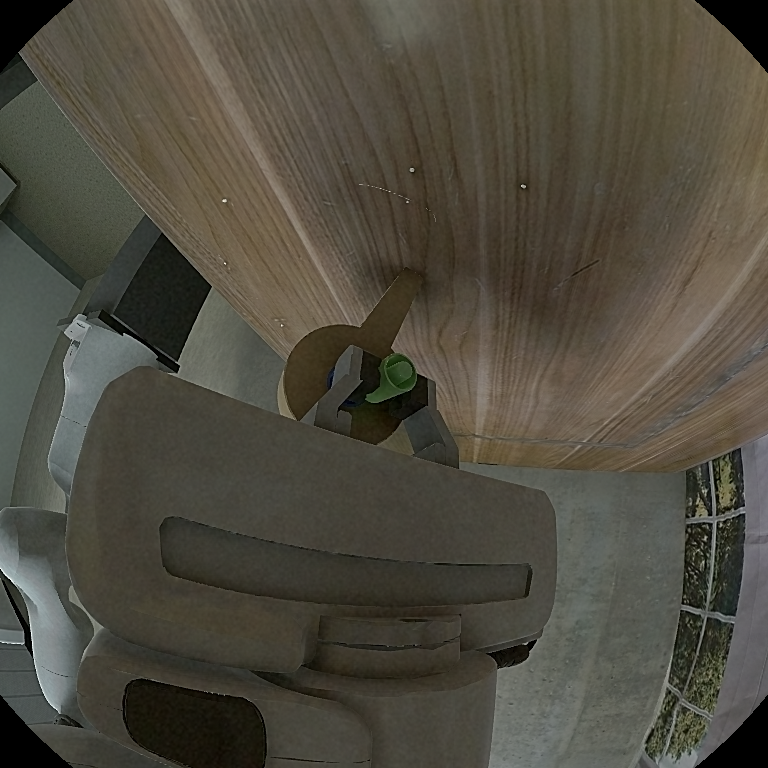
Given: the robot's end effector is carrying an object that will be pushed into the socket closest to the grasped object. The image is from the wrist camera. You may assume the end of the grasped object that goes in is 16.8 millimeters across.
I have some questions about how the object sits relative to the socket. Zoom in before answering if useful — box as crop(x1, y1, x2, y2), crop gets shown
crop(290, 320, 430, 460)
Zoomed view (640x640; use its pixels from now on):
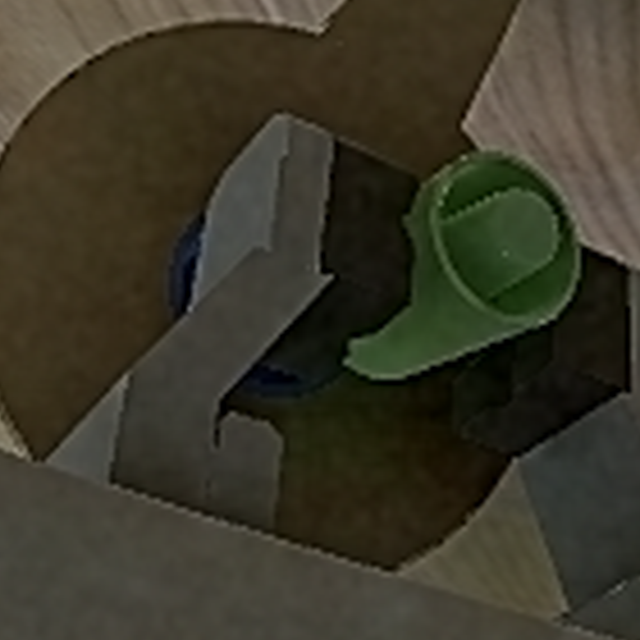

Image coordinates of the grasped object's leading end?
[376, 308]

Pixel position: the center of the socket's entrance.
[273, 292]

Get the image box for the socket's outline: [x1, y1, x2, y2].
[182, 204, 360, 383]

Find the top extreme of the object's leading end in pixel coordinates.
[376, 238]

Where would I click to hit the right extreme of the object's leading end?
[439, 320]

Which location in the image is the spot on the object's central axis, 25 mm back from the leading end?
[515, 233]

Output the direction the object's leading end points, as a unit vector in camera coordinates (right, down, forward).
[-0.54, 0.29, 0.79]

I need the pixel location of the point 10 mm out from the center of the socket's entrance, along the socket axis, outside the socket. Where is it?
[302, 264]

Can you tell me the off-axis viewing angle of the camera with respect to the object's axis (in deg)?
36°

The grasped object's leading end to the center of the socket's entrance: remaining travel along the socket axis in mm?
6 mm

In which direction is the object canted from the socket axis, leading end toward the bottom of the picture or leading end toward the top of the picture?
down

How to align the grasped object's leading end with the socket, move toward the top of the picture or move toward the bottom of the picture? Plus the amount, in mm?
up, 2 mm

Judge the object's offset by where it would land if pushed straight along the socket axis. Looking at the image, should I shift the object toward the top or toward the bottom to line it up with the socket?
Shift it toward the top of the image.

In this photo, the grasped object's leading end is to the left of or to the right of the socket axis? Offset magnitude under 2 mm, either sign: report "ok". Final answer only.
right

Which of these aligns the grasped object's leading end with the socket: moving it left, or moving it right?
left

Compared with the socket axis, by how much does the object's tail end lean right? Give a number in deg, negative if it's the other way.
10

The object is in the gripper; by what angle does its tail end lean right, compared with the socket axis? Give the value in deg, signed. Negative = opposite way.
10
